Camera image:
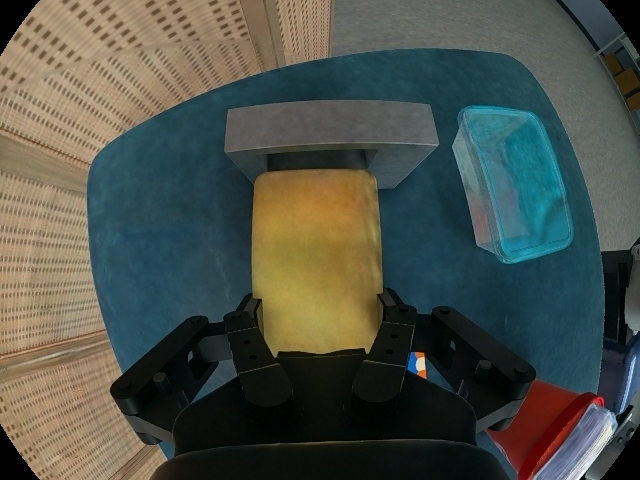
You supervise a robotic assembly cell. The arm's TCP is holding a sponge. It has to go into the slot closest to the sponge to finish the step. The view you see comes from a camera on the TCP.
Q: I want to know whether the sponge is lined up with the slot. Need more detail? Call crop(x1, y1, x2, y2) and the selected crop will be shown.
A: crop(210, 60, 480, 330)
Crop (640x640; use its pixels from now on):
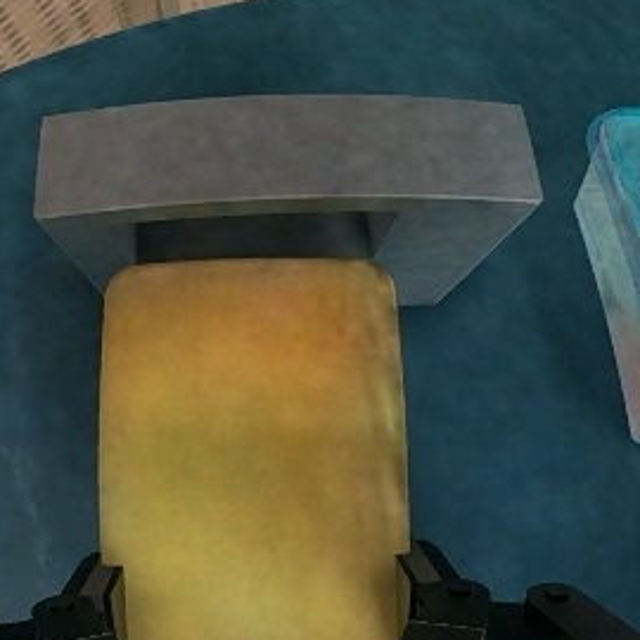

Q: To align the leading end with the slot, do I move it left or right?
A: right

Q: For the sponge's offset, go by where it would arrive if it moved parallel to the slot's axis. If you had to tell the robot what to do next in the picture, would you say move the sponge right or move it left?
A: I'd say move it right.

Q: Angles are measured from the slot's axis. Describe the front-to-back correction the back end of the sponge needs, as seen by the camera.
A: Leaning away from the camera
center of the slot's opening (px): [253, 240]
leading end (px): [247, 282]
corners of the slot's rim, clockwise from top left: [105, 225], [399, 211], [374, 258], [133, 270]
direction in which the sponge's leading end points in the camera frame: [-0.04, -0.99, 0.15]
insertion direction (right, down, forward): [-0.05, -1.00, 0.07]

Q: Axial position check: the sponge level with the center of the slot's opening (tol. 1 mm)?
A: no
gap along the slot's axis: 11.6 mm
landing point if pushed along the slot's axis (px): [245, 241]
